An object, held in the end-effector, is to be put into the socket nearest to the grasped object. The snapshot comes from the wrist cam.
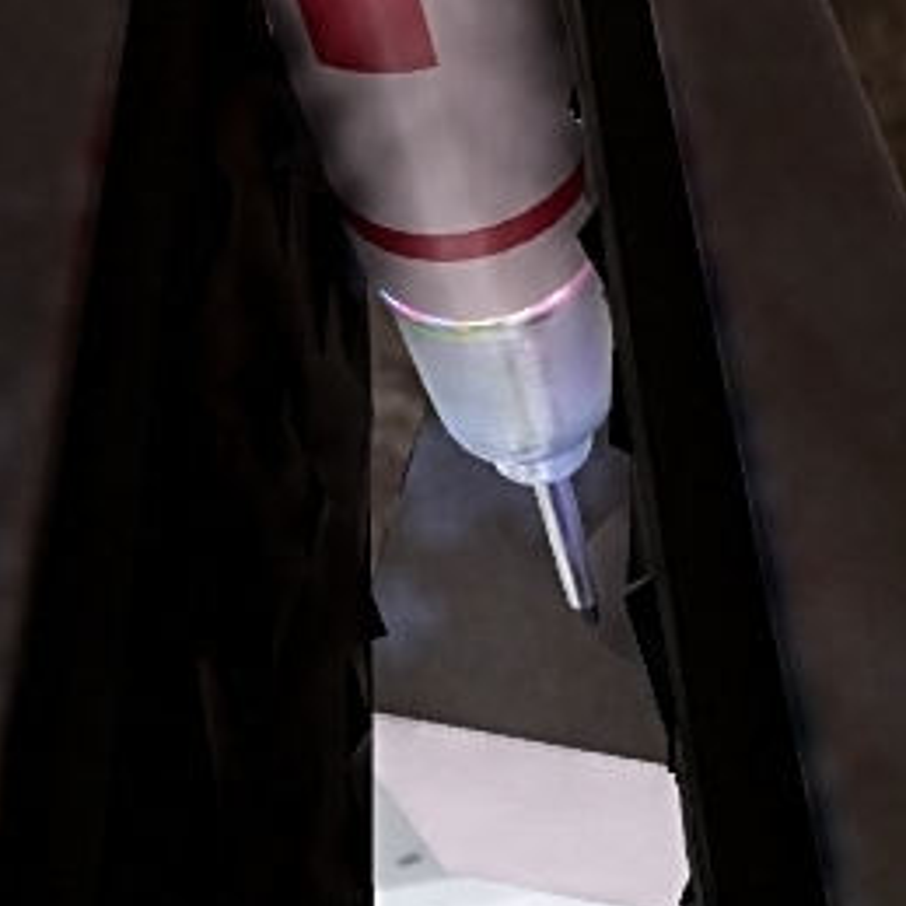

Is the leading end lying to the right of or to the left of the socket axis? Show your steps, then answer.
Leading end at (589, 620), socket at (675, 578)
Gap along the axis ≈ 5.4 mm
Pushed straight in, it lands at (597, 651)
Its miss has a component of 89.5 px to the left
Scale that way ≈ 15.77 px/mm
Offset = 89.5 / 15.77 = 5.7 mm
=> Left

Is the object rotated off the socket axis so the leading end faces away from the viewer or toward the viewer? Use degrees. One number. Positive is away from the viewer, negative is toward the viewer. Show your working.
If it were straight, the object would be seen about 21° from end-on
It's seen about 28° from end-on
Its rear end leans 28 - 21 = 7° away from the viewer, so its leading end points toward the viewer
=> -7

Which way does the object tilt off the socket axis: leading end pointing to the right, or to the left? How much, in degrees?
Right, 1°

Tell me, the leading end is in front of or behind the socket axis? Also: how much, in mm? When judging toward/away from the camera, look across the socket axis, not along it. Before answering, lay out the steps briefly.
Leading end at (589, 620), socket at (675, 578)
Gap along the axis ≈ 5.4 mm
Pushed straight in, it lands at (597, 651)
Its miss has a component of 58.1 px toward the viewer
Scale that way ≈ 15.02 px/mm
Offset = 58.1 / 15.02 = 3.9 mm
=> In front, 3.9 mm

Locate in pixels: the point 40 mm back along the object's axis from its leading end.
(465, 163)

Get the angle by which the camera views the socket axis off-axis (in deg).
22°

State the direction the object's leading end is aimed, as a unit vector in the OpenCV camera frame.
[0.09, 0.63, 0.77]

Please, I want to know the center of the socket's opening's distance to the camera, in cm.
10.2 cm
